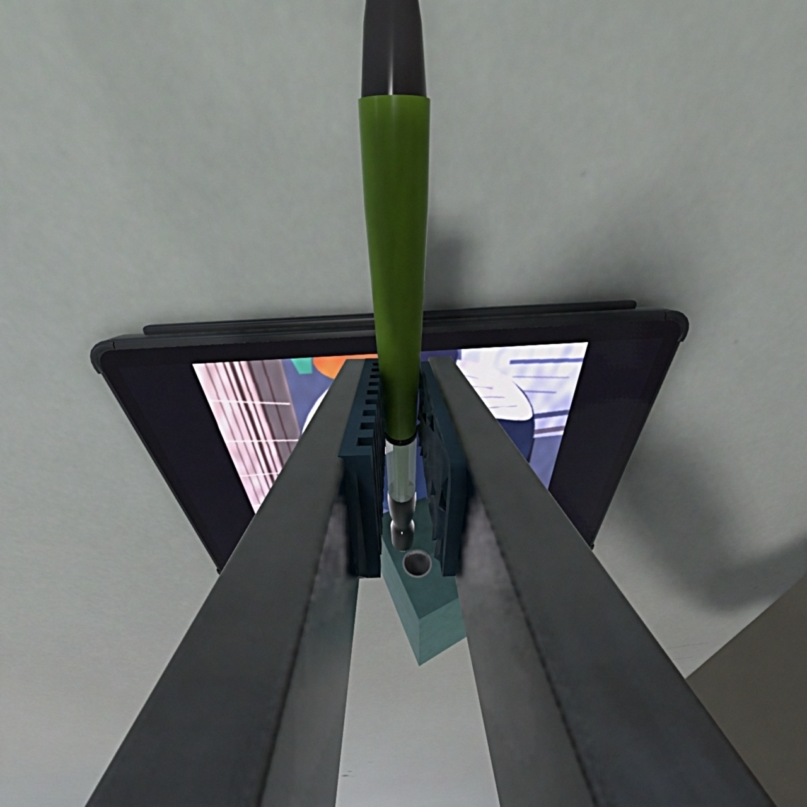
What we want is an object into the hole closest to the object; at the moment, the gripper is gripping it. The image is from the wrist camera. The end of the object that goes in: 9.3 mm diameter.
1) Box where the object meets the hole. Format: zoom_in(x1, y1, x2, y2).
zoom_in(330, 460, 480, 610)
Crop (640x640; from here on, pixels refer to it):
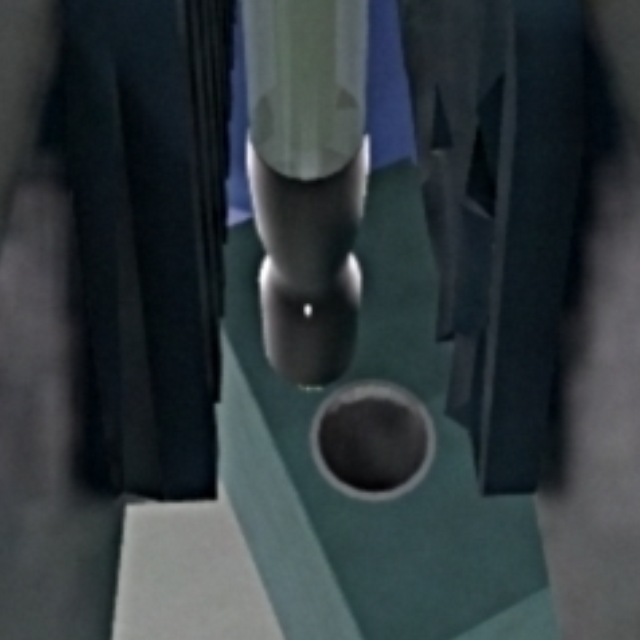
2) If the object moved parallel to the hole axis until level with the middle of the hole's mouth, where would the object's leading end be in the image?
x=314, y=433
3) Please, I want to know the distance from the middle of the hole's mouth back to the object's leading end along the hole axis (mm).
14.7 mm
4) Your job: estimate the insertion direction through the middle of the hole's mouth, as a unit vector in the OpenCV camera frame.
[0.02, 0.88, 0.48]
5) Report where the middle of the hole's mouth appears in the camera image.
x=372, y=437
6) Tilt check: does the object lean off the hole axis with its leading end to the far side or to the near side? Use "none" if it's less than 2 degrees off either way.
Far side
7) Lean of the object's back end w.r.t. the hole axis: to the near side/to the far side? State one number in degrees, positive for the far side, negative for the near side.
-13
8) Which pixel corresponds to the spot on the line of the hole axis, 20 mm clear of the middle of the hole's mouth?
x=372, y=314
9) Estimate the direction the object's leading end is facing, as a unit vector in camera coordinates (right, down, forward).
[0.01, 0.75, 0.66]
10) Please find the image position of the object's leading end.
x=311, y=345
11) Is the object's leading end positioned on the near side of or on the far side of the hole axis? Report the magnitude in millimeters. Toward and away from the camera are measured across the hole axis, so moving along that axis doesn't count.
Far side, 0.4 mm
